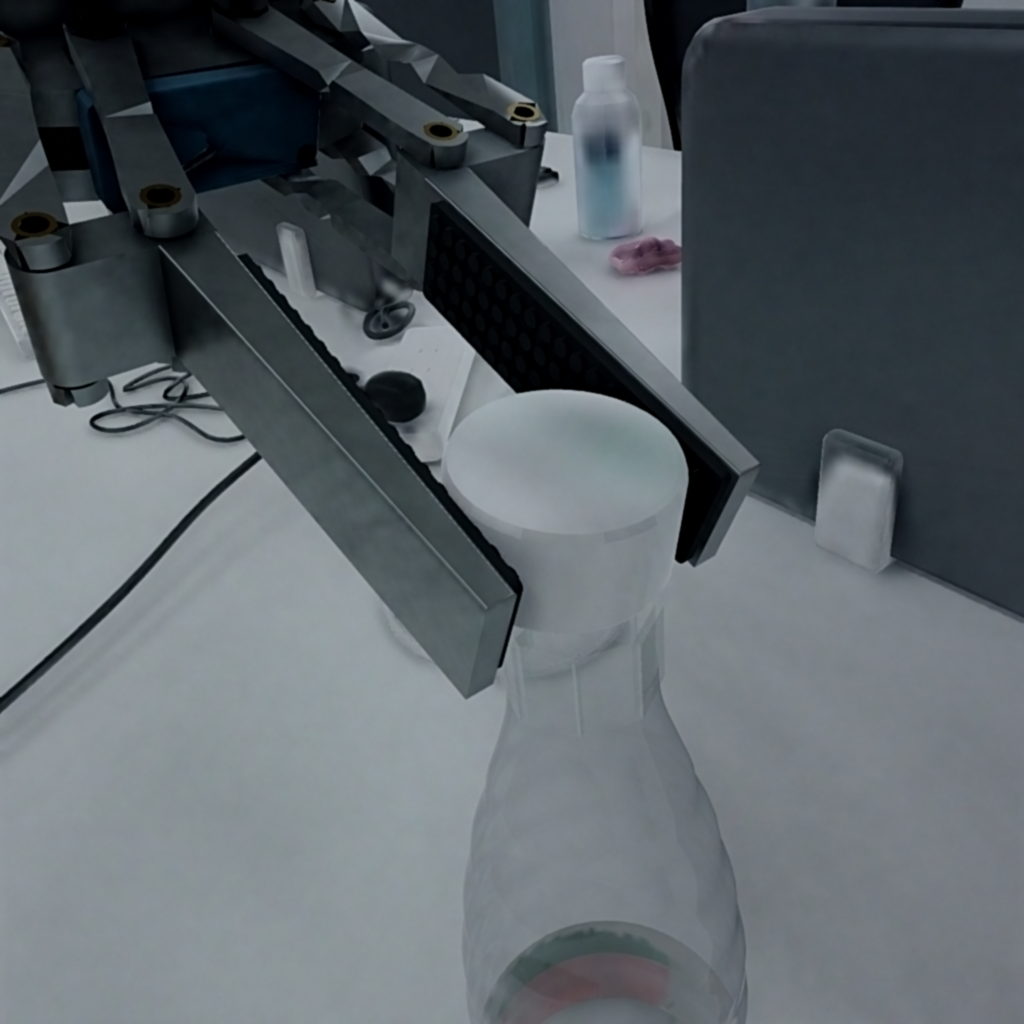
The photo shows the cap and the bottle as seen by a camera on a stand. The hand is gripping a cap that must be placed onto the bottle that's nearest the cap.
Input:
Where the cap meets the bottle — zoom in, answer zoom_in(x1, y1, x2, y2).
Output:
zoom_in(410, 330, 840, 760)
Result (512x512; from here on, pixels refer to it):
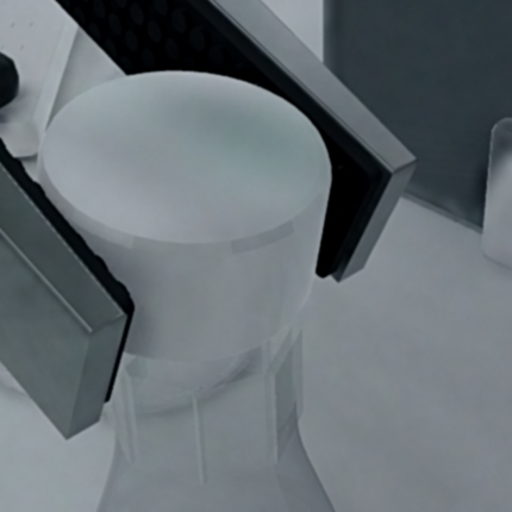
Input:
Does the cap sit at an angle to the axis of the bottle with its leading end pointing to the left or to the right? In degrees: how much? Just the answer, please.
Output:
6.8° left
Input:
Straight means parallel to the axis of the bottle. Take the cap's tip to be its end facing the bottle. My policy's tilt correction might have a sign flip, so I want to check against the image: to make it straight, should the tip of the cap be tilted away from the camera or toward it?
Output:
The tip should be tilted toward the camera.
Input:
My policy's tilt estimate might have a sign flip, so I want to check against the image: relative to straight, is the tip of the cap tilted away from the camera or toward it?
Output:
The tip is tilted away from the camera.
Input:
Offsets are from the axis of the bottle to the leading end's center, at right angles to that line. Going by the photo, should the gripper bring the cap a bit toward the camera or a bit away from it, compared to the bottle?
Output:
A bit away from the camera, 8 mm.
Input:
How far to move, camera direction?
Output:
8 mm away from the camera.
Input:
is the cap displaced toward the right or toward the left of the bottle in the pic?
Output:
toward the left
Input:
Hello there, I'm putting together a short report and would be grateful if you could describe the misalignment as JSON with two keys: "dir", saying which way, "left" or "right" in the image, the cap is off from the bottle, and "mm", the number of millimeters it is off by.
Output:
{"dir": "left", "mm": 2}
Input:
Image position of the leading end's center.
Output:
(176, 268)
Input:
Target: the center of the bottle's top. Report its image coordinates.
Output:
(197, 329)
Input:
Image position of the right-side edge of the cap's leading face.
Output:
(308, 269)
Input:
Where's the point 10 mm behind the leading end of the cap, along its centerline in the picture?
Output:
(180, 206)
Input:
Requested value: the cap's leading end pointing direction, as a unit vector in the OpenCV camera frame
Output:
[-0.02, 0.76, 0.65]
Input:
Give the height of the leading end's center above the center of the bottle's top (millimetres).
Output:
16
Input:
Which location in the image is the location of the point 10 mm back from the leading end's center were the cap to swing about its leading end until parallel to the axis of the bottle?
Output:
(170, 200)
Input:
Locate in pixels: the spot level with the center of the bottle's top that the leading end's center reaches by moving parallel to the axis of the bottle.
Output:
(184, 367)
